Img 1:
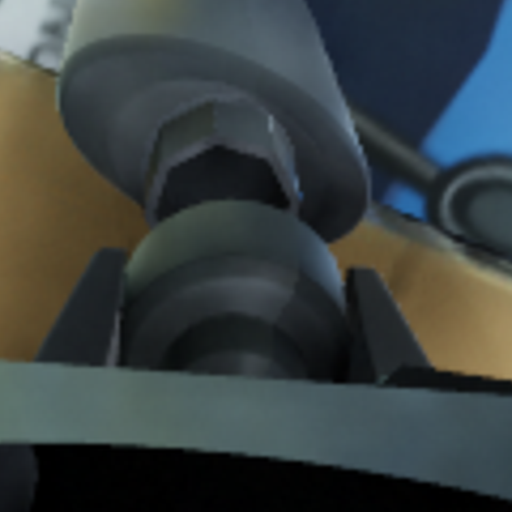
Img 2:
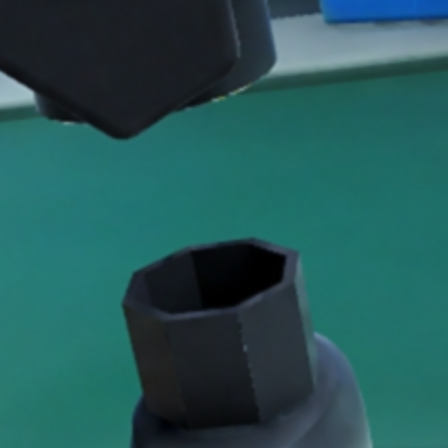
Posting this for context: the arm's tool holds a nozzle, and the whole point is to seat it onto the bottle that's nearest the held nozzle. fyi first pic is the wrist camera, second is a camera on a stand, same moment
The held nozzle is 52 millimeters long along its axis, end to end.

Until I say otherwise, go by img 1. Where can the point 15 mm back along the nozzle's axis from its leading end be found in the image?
[233, 366]
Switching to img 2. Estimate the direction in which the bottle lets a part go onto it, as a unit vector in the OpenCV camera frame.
[0.20, 0.91, 0.37]
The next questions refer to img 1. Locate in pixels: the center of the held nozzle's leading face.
[232, 301]
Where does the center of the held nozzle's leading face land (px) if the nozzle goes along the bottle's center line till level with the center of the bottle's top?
[225, 219]
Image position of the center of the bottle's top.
[222, 209]
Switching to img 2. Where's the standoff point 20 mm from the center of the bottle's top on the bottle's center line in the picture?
[176, 110]
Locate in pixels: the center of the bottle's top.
[210, 277]
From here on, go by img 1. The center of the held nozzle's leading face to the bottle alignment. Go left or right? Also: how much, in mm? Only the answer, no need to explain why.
0 mm
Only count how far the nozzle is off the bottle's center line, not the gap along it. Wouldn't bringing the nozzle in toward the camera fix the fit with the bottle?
Yes
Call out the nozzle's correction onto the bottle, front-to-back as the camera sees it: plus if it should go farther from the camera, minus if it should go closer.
-2 mm
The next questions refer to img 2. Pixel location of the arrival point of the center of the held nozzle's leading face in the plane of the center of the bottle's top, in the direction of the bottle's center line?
[198, 281]
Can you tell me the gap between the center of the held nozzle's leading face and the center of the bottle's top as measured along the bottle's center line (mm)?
24 mm
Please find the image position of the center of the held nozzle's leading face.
[156, 84]
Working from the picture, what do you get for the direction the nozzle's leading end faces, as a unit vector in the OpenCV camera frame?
[0.21, 0.92, 0.34]
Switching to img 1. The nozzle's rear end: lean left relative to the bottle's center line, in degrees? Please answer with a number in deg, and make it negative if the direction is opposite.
+2
